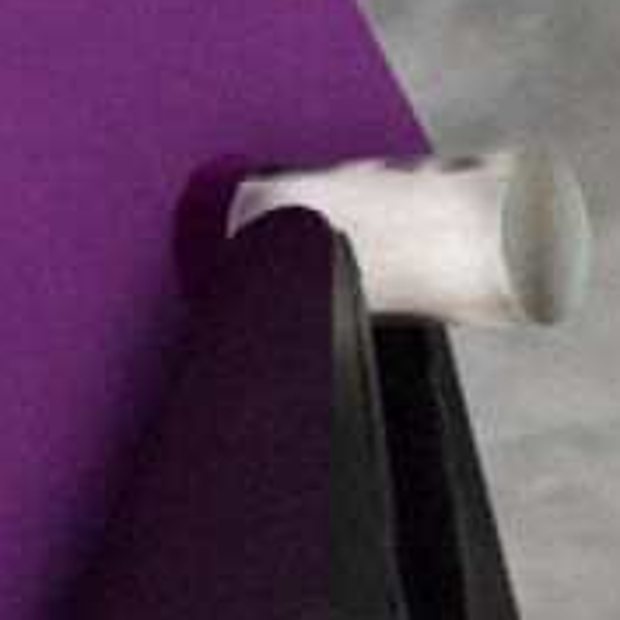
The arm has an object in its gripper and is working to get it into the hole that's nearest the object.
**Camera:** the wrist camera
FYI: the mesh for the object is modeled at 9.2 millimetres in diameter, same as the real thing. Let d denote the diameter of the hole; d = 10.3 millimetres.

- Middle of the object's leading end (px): [277, 241]
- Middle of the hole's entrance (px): [230, 242]
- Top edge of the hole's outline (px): [229, 152]
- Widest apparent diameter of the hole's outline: 179 px
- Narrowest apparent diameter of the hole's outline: 111 px
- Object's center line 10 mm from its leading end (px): [421, 239]
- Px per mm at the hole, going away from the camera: 11.0
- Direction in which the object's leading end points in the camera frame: [-0.74, 0.12, 0.66]
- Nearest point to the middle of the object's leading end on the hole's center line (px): [251, 242]
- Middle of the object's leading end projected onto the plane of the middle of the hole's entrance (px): [256, 241]
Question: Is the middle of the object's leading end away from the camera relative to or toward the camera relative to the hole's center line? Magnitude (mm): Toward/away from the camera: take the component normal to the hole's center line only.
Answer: 2.4 mm away
